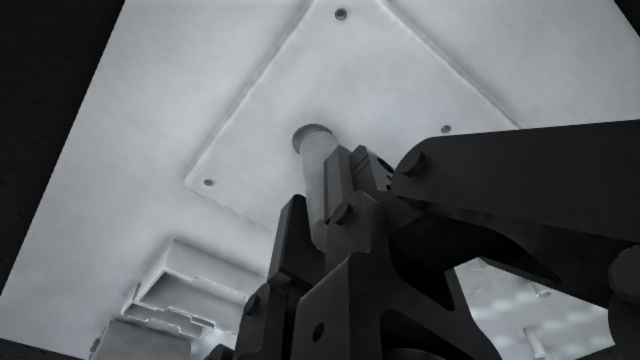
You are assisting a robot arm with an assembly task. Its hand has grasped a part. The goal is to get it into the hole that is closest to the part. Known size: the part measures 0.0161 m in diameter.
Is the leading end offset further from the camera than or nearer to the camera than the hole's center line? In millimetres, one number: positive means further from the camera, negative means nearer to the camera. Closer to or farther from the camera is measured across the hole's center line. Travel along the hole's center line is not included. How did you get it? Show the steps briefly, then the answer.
Leading end at (320, 149), hole at (313, 142)
Gap along the axis ≈ 7.8 mm
Pushed straight in, it lands at (320, 137)
Its miss has a component of 4.5 px nearer to the camera
Scale that way ≈ 2.04 px/mm
Offset = 4.5 / 2.04 = 2.2 mm
=> -2.2
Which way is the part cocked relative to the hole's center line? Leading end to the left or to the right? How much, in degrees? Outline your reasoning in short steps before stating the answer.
Leading end at (320, 149)
10 mm back along its center line: (323, 162)
If it were straight, that would be at (320, 165)
The difference has a component of 2.8 px to the right
At about 2.74 px/mm, that's 2.8 / 2.74 = 1.0 mm
Its tail end leans asin(1.0 / 10) = 6° that way, so its leading end points to the left
=> left, 6 deg
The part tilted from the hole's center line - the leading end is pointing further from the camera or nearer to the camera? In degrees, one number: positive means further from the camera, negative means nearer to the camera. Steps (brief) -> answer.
If it were straight, the part would be seen about 36° from end-on
It's seen about 29° from end-on
Its tail end leans 36 - 29 = 7° nearer to the camera, so its leading end points further from the camera
=> 7
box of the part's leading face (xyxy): [299, 130, 340, 167]
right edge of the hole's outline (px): (334, 142)
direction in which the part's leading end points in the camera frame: [-0.11, -0.55, 0.83]
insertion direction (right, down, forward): [-0.01, -0.66, 0.75]
